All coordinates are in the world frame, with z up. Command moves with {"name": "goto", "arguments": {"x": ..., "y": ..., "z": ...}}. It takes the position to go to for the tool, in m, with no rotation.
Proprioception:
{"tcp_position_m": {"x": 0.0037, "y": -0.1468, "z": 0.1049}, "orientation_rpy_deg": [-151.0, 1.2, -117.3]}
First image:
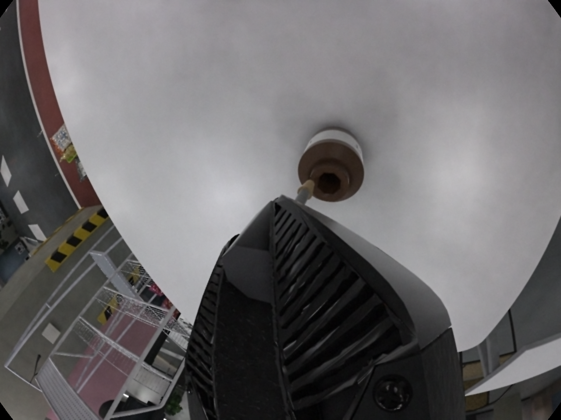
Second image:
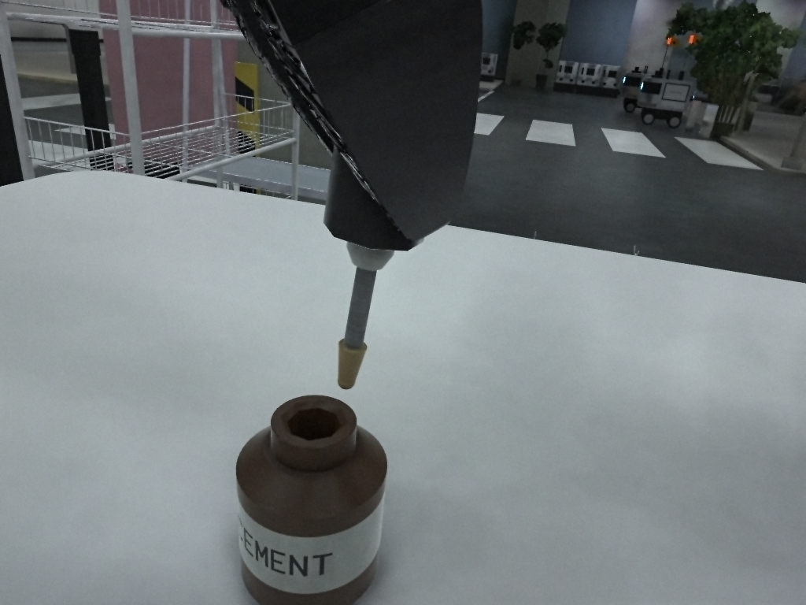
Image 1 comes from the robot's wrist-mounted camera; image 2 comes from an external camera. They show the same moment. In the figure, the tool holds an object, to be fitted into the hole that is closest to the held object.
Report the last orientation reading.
[-151.0, 1.2, -117.3]
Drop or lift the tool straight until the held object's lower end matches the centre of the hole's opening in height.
{"name": "goto", "arguments": {"x": 0.0037, "y": -0.1468, "z": 0.0991}}
